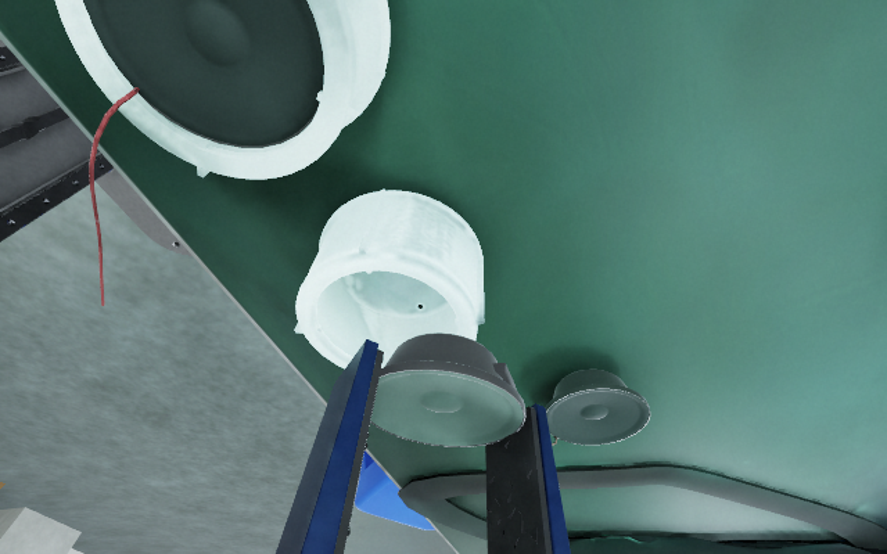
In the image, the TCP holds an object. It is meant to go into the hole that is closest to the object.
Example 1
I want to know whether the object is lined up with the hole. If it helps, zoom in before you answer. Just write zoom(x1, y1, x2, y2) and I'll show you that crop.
zoom(160, 110, 570, 520)
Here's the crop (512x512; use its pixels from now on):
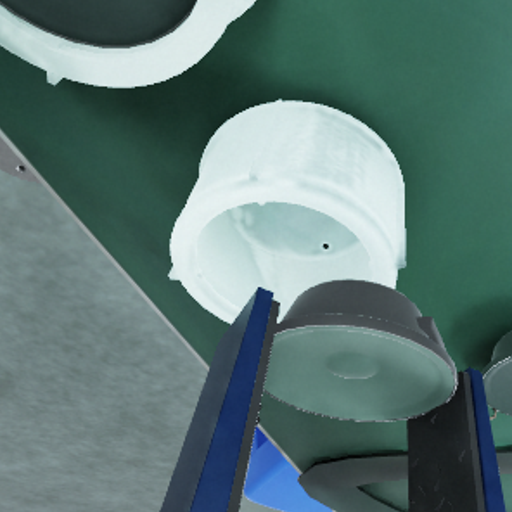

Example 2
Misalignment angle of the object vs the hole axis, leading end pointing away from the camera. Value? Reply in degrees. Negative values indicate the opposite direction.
-7

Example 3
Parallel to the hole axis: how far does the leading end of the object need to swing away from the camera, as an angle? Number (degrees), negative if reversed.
7

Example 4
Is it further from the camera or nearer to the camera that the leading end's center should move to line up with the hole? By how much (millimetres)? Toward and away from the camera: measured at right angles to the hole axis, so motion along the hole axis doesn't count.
2.2 mm nearer

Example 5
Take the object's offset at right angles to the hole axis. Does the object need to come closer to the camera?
Yes.
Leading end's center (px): x=357, y=311
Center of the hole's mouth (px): x=283, y=272
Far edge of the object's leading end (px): x=349, y=341
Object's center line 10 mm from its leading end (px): x=353, y=344
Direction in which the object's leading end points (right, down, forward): [0.10, -0.72, 0.68]
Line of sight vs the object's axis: 58°
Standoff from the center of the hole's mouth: 7.8 mm
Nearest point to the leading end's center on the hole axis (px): x=278, y=294
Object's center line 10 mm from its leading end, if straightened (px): x=355, y=342
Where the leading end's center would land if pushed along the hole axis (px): x=359, y=289
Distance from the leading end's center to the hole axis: 21.8 mm
